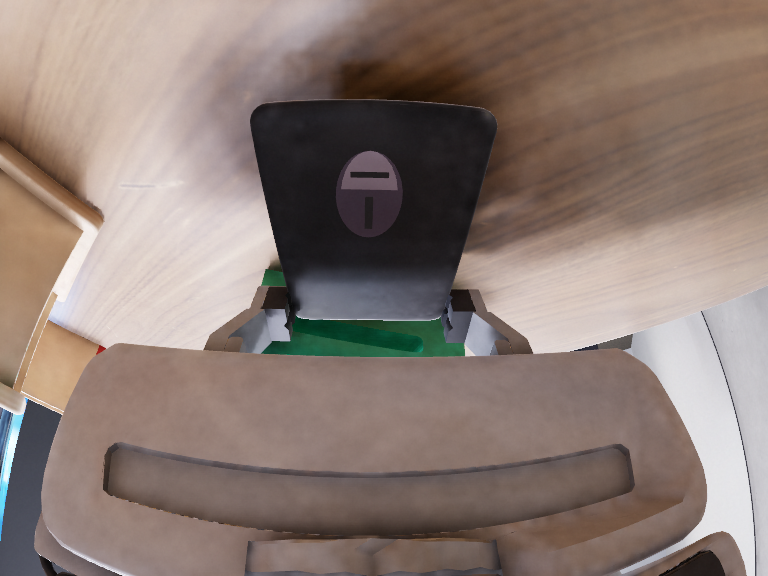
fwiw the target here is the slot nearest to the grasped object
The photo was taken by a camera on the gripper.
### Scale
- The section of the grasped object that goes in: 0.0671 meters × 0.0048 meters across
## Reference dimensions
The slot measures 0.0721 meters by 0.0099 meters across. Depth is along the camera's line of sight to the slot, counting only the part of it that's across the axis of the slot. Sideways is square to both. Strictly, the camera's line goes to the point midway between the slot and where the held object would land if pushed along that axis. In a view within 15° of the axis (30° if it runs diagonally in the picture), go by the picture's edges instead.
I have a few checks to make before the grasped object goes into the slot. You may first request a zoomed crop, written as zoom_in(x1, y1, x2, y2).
zoom_in(190, 60, 580, 450)
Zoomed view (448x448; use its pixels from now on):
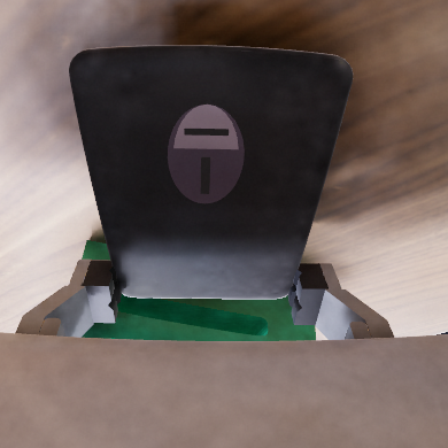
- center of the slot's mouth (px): (192,315)
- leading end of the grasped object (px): (205,296)
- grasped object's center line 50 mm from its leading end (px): (207,204)
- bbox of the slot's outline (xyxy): [110, 291, 267, 335]
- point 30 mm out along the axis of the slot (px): (211,282)
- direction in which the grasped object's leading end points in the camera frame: [-0.05, 0.61, 0.79]
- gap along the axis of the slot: 21.6 mm
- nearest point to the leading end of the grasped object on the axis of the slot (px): (205,292)
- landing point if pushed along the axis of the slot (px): (192,318)
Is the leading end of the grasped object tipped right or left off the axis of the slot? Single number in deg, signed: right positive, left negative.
15
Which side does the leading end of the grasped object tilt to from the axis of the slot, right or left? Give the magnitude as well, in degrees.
right, 15°
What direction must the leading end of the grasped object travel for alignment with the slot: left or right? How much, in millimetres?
left, 0.7 mm
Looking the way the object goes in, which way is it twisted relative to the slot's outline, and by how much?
Counterclockwise, 3°
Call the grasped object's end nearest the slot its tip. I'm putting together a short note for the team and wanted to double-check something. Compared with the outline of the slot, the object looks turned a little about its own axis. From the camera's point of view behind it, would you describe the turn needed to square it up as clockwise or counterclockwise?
Clockwise
